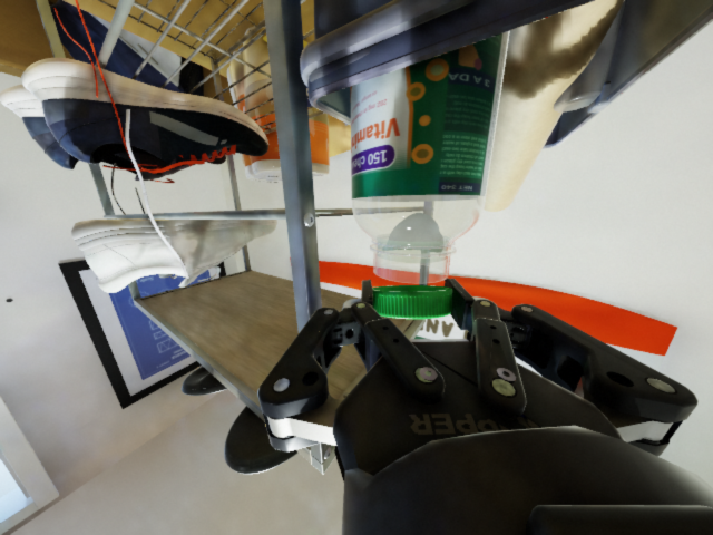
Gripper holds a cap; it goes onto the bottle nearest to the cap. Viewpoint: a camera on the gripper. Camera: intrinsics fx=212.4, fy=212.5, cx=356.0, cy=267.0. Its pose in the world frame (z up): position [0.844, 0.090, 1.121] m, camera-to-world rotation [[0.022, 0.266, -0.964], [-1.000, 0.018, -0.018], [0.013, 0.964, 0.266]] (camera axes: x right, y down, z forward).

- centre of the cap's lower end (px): (408, 288)
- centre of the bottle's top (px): (409, 272)
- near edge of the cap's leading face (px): (407, 291)
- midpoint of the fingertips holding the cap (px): (405, 287)
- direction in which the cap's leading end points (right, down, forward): [-0.02, -1.00, 0.02]
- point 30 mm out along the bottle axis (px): (407, 311)
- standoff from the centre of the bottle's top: 14 mm
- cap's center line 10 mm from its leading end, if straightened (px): (407, 300)
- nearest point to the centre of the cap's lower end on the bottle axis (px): (408, 290)
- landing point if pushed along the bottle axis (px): (409, 269)
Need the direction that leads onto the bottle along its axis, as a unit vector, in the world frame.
[0.00, 0.00, -1.00]
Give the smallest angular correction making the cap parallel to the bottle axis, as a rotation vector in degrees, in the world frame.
[0, -17, 0]
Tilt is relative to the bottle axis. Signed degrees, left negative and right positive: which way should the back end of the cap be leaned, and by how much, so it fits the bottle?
-5°
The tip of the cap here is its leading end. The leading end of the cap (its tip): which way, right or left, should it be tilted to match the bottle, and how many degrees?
Right, 5°
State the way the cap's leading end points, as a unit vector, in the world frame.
[-0.29, 0.00, -0.96]
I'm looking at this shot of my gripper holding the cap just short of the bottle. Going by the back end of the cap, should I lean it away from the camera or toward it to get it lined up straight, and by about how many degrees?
Away from the camera, 16°
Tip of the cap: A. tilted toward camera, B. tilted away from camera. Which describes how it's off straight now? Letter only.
B
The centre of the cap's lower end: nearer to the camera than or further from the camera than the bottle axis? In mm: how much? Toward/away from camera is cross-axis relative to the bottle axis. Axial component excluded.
Hard to tell from this view: probably between 2 mm further and 14 mm further. I'd look again from closer, or from another side.
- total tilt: 17°
